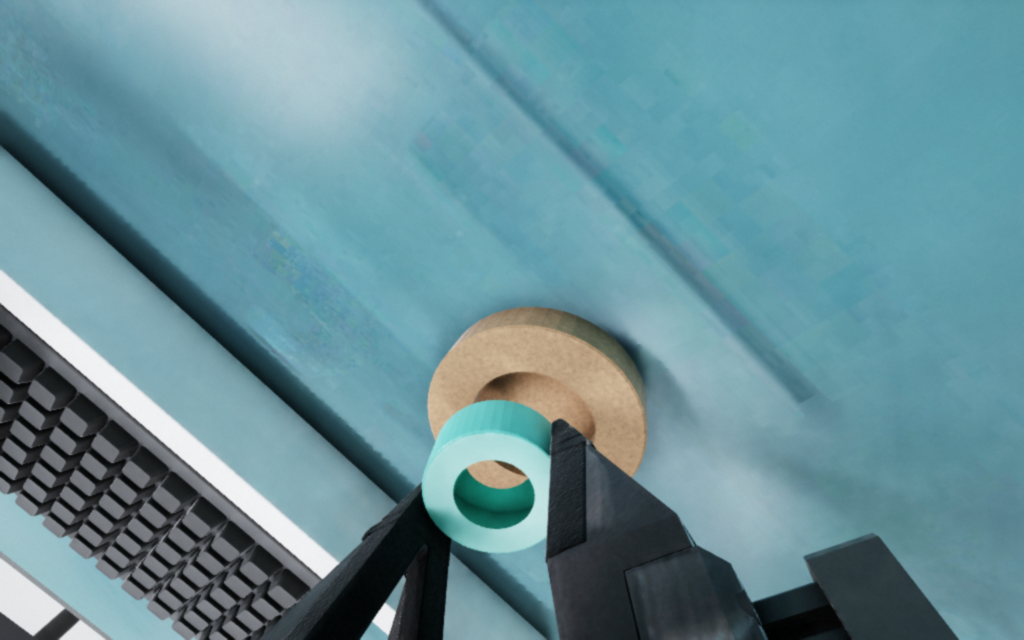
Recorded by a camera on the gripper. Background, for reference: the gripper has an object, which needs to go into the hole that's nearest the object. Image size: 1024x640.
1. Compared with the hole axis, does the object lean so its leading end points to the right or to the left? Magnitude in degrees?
left, 8°

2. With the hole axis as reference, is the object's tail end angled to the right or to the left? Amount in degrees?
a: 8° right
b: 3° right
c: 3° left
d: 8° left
a

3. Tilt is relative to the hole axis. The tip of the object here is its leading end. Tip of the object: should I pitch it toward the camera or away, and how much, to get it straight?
Toward, 8°

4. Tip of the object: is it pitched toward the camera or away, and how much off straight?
Away, 8°

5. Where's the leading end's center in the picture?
(499, 457)

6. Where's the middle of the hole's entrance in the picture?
(531, 427)

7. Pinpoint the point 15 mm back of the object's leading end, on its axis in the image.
(495, 486)

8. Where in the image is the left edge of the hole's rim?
(472, 404)

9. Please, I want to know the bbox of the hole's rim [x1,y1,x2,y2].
[471, 371, 595, 478]

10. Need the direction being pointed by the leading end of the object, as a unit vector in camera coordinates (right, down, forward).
[0.07, -0.32, 0.95]

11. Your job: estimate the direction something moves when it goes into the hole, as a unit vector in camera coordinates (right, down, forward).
[0.24, -0.40, 0.89]

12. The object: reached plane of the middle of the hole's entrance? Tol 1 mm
no

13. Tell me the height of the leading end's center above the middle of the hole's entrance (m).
0.0214 m

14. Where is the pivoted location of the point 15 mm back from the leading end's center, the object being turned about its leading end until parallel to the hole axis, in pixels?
(486, 489)

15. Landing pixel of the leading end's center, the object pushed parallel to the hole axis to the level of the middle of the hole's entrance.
(515, 420)

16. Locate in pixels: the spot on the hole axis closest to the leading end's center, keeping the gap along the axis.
(517, 465)
